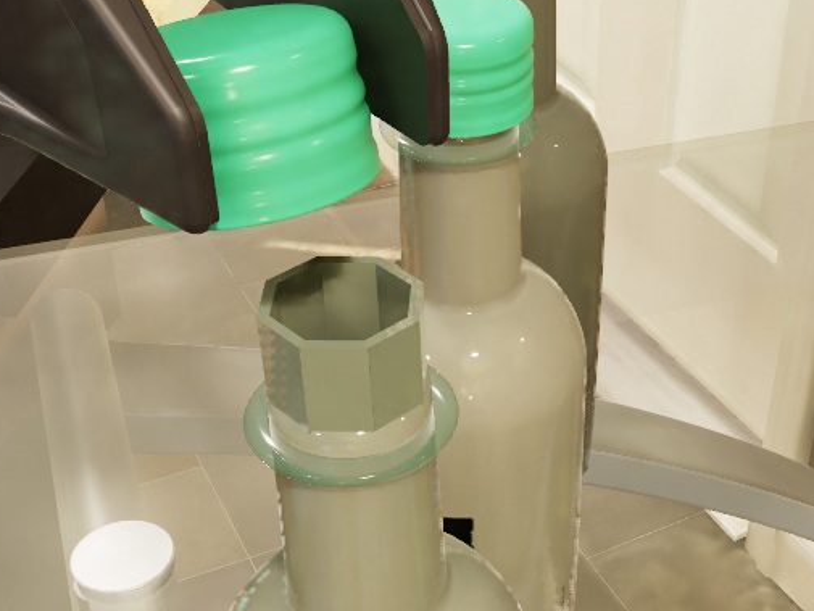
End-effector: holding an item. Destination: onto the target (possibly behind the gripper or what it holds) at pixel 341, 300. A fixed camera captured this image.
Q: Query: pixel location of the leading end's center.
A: (263, 187)
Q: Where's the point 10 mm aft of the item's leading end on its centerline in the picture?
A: (239, 94)
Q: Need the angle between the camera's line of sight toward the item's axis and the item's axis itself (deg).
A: 73
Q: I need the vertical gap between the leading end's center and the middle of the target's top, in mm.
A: 18
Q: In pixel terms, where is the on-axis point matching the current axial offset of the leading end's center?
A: (328, 162)
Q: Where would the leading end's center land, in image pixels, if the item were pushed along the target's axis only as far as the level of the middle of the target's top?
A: (281, 327)
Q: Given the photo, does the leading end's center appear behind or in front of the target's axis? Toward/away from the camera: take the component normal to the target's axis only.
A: In front
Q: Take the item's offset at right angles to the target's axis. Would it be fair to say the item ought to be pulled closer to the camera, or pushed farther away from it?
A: pushed
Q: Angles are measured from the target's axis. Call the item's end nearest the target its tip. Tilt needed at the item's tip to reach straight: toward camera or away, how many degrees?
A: Away, 13°
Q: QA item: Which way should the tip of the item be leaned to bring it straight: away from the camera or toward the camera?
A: The tip should be leaned 13° away from the camera.
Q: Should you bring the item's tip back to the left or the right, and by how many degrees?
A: The left, 7°
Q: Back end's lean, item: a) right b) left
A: b
